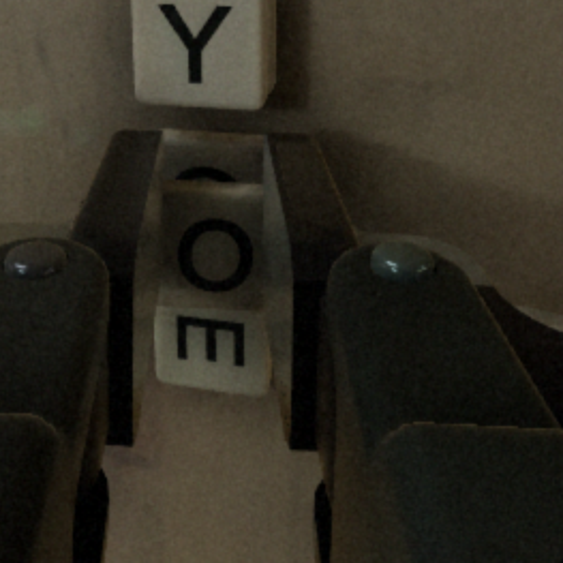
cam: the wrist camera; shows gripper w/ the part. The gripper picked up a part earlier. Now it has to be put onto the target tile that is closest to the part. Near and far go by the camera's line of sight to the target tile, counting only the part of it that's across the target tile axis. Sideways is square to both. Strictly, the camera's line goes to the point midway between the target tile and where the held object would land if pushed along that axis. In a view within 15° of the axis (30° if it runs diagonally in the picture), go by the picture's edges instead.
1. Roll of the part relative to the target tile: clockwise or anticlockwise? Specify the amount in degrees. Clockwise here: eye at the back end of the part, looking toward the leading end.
Clockwise, 3 degrees

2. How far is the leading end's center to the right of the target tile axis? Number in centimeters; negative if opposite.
+0.36

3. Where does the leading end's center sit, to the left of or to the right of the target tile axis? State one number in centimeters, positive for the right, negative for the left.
+0.36

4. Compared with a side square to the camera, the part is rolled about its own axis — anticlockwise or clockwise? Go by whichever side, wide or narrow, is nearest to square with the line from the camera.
Anticlockwise

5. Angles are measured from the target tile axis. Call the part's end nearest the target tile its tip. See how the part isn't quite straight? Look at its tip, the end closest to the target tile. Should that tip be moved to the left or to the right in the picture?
Right

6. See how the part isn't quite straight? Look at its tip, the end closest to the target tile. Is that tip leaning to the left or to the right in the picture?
Left

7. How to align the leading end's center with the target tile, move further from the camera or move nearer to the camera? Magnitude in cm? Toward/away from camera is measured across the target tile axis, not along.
Nearer, 0.38 cm

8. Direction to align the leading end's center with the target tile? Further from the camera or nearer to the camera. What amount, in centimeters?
Nearer, 0.38 cm
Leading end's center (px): (214,239)
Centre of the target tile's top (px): (207,199)
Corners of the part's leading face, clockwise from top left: (152,177), (281,184), (274,299), (151,291)
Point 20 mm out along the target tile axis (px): (171,267)
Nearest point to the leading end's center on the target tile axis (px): (203,207)
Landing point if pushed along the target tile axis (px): (218,230)
